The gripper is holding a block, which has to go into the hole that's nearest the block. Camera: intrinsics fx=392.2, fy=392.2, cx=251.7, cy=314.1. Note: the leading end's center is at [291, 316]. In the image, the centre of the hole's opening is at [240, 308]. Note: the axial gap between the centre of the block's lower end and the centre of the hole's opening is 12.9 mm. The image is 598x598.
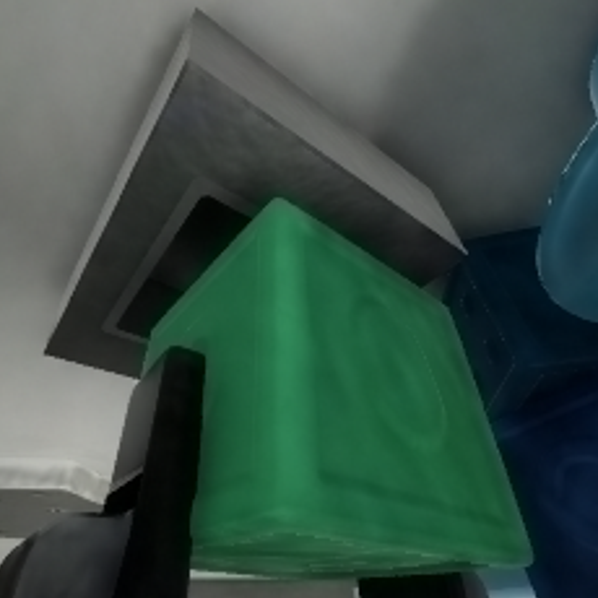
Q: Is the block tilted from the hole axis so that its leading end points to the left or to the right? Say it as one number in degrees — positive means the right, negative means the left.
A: +4
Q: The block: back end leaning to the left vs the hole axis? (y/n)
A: yes
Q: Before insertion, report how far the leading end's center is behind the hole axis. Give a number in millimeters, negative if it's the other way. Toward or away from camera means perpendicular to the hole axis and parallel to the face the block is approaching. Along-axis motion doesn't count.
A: -10
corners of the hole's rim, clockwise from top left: [203, 192], [378, 286], [261, 375], [113, 328]
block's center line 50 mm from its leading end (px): [303, 541]
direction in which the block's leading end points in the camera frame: [0.02, -0.79, 0.61]
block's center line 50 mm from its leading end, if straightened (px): [322, 540]
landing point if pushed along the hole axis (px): [287, 280]
